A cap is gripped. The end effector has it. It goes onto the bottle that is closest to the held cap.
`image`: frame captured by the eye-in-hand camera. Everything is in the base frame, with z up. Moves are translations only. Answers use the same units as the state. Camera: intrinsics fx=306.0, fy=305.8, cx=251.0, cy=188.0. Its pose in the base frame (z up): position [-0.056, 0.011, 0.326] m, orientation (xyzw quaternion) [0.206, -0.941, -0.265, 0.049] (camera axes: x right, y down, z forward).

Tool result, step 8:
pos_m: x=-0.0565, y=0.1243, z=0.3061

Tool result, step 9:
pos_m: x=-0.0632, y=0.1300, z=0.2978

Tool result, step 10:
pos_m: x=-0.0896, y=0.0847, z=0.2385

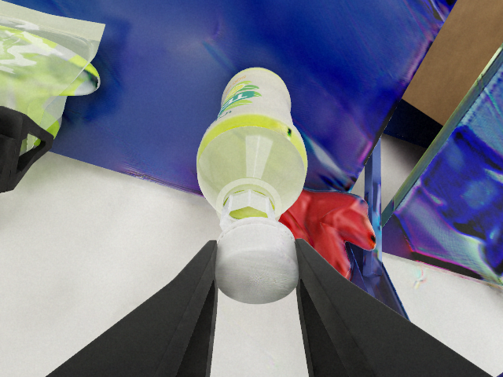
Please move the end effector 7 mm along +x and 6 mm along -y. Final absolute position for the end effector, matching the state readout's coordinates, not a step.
x=-0.0826, y=0.0787, z=0.2385

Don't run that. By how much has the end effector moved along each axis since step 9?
x=-0.0264, y=-0.0453, z=-0.0593
